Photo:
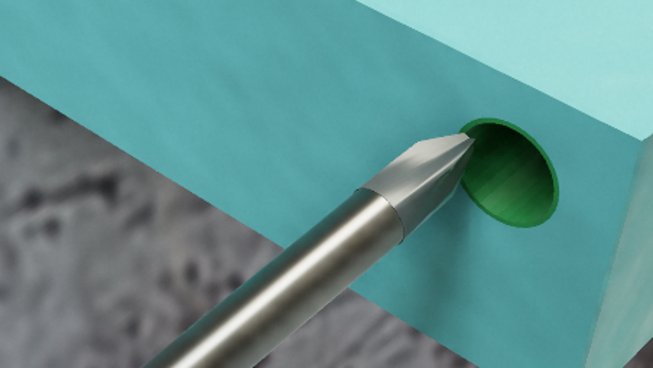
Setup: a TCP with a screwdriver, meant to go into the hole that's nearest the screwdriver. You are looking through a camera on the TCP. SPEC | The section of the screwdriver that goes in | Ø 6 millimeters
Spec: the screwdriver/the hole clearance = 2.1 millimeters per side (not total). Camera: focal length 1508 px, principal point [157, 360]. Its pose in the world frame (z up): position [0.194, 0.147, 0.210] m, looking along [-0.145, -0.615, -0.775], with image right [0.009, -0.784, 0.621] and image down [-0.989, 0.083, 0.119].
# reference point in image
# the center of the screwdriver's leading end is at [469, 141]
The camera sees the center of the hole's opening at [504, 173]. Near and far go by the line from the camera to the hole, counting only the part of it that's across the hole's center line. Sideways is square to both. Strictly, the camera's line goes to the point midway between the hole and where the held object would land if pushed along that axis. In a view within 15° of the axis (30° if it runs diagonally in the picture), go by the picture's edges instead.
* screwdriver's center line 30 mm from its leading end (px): [229, 340]
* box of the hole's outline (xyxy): [457, 122, 553, 222]
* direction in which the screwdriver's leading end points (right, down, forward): [0.73, -0.59, 0.35]
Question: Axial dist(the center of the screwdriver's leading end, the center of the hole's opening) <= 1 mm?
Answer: yes
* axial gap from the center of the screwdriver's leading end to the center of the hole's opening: 0.6 mm
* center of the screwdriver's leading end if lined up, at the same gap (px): [500, 177]
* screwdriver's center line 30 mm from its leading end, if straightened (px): [244, 324]
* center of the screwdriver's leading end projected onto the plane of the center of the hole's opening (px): [473, 137]
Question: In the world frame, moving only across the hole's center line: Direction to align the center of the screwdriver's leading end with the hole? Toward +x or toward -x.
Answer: -x
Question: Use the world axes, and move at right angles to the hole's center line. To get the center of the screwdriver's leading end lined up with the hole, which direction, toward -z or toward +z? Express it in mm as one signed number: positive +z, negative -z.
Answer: 2.2
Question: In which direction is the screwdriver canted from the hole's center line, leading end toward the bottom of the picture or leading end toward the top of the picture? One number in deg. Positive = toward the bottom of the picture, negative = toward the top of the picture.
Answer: 0
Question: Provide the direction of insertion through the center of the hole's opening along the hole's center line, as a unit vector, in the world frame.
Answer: [0.48, -0.87, 0.00]
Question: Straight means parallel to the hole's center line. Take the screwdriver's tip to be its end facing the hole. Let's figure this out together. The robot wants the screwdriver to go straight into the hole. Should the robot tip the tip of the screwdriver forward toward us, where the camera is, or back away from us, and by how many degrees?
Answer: Back away from us, 8 degrees.
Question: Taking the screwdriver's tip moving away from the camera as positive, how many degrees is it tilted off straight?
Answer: -8°
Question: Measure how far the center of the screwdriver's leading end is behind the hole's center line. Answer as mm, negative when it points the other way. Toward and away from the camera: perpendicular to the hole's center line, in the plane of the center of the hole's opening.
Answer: 0.1
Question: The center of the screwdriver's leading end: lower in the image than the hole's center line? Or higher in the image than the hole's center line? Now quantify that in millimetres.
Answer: higher, 4.2 mm
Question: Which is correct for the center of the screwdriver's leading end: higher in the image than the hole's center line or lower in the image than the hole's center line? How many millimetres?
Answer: higher, 4.2 mm
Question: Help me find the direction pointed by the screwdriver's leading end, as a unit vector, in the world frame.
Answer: [0.54, -0.83, 0.11]
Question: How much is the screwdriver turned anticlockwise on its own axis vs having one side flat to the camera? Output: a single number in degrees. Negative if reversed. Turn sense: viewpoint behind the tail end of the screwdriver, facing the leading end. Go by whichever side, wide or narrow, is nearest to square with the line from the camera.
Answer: 31
